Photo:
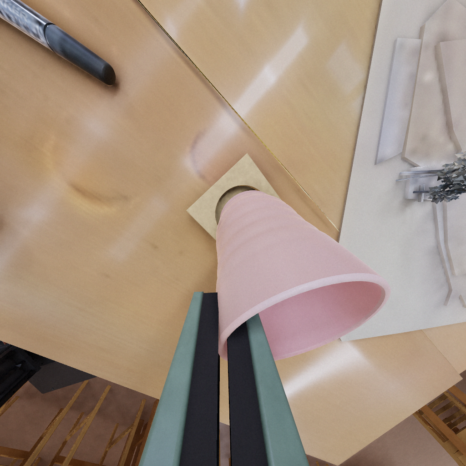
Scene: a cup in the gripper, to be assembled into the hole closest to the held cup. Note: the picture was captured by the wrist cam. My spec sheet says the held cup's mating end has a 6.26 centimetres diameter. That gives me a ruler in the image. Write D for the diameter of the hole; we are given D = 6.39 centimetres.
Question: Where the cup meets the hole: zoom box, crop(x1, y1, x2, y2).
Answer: crop(90, 130, 360, 400)
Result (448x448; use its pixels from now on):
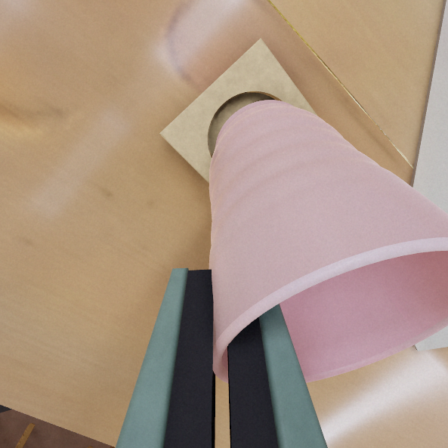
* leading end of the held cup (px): (262, 146)
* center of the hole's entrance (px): (254, 139)
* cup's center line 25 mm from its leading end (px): (275, 169)
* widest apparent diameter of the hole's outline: 93 px
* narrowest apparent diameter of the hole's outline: 90 px
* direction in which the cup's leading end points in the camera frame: [-0.18, -0.57, 0.80]
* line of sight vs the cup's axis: 34°
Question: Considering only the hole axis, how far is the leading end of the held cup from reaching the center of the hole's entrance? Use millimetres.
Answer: Hard to tell from nearly end-on: about 3 to 20 mm. A look from the side would help.
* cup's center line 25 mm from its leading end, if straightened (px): (273, 154)
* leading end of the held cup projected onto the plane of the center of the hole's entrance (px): (257, 142)
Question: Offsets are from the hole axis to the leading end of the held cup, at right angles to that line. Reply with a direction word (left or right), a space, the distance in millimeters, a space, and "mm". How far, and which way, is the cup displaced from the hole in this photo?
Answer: right 2.3 mm
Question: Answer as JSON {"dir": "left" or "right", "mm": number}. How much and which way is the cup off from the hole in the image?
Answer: {"dir": "right", "mm": 2.3}
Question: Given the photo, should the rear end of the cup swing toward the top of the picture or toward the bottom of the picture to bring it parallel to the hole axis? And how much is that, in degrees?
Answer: 19° up
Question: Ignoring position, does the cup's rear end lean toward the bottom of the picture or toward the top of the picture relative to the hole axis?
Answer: down
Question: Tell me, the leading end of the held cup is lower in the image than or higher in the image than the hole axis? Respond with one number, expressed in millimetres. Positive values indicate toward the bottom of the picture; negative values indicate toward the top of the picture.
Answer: 1.9
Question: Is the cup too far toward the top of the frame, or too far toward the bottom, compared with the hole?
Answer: Too far toward the bottom
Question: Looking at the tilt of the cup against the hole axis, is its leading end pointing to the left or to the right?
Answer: left
